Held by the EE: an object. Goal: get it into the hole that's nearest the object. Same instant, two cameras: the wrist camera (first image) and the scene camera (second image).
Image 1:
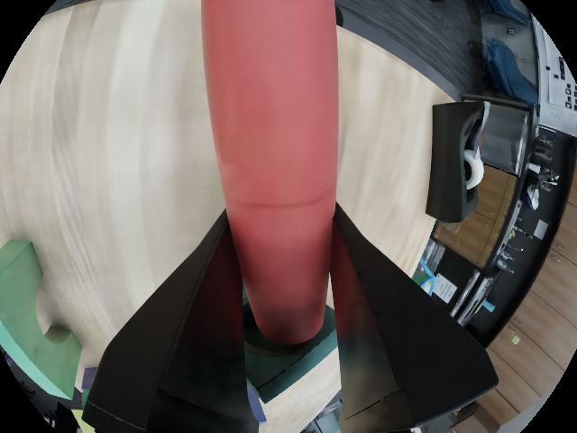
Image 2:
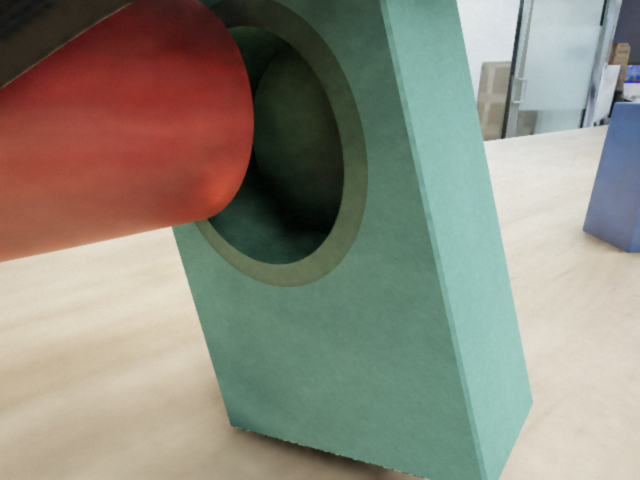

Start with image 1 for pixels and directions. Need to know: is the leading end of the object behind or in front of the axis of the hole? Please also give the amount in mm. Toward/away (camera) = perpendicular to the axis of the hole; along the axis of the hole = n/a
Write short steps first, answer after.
Image 1: leading end at [289, 315], hole at [271, 320]
Image 2: leading end at [179, 114], hole at [250, 153]
Let g be the gap along the axis, d the offset away from image 1's camera, and s the offset to the right in image 1
s ≈ 10.4 mm
In image 1 it looks 1.2 mm out along the axis: 0.61 g + 0.79 d - 0.05 s = 1.2
In image 2 it looks -8.7 mm across the axis (down is positive): 0.89 d - 0.46 s = -8.7
Solving: g = 8.5 mm, d = -4.4 mm
=> 4.4 mm in front
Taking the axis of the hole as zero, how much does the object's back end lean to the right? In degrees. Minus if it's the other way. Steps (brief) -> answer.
Leading end at [289, 315]
50 mm back along its center line: [283, 247]
If it were straight, that would be at [283, 240]
The difference has a component of 1.1 px to the left
At about 2.42 px/mm, that's 1.1 / 2.42 = 0.5 mm
Its back end leans asin(0.5 / 50) = 1° that way, so its leading end points to the right
=> -1
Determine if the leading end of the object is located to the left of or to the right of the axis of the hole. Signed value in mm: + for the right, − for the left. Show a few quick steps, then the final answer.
Leading end at [289, 315], hole at [271, 320]
Gap along the axis ≈ 8.6 mm
Pushed straight in, it lands at [289, 324]
Its miss has a component of 17.6 px to the right
Scale that way ≈ 1.69 px/mm
Offset = 17.6 / 1.69 = 10.4 mm
=> 10.4
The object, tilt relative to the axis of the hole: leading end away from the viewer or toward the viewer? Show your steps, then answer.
Leading end at [289, 315]
50 mm back along its center line: [283, 247]
If it were straight, that would be at [283, 240]
The difference has a component of 6.1 px toward the viewer
At about 1.33 px/mm, that's 6.1 / 1.33 = 4.6 mm
Its back end leans asin(4.6 / 50) = 5° that way, so its leading end points away from the viewer
=> Away
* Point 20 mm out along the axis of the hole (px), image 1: [267, 298]
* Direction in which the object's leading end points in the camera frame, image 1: [0.05, 0.85, 0.52]
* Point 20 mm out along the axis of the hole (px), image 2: [157, 167]
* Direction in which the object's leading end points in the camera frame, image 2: [0.57, -0.19, 0.80]
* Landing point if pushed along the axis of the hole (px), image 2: [216, 112]
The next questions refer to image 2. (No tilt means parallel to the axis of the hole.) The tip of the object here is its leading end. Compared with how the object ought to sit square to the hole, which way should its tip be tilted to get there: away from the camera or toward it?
Toward it
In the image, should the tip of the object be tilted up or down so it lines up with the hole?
up
